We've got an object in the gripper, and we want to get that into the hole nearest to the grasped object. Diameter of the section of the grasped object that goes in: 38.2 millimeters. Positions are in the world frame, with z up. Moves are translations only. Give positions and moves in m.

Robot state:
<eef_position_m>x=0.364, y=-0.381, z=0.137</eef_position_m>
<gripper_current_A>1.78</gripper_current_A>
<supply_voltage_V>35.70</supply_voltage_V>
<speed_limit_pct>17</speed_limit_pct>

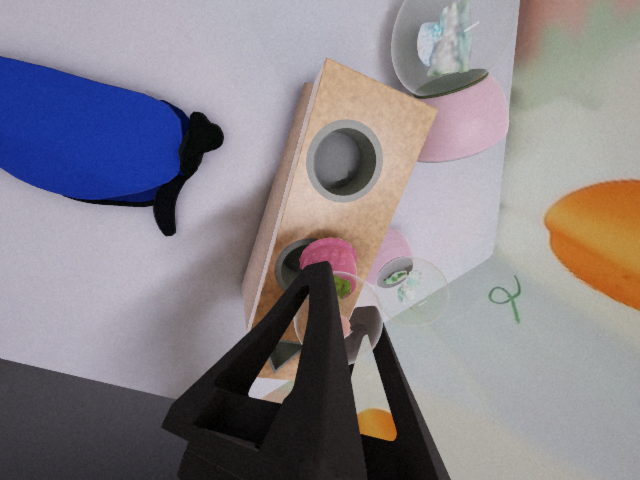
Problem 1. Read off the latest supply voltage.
35.70 V
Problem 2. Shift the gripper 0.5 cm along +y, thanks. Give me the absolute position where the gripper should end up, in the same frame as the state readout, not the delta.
x=0.364, y=-0.376, z=0.137
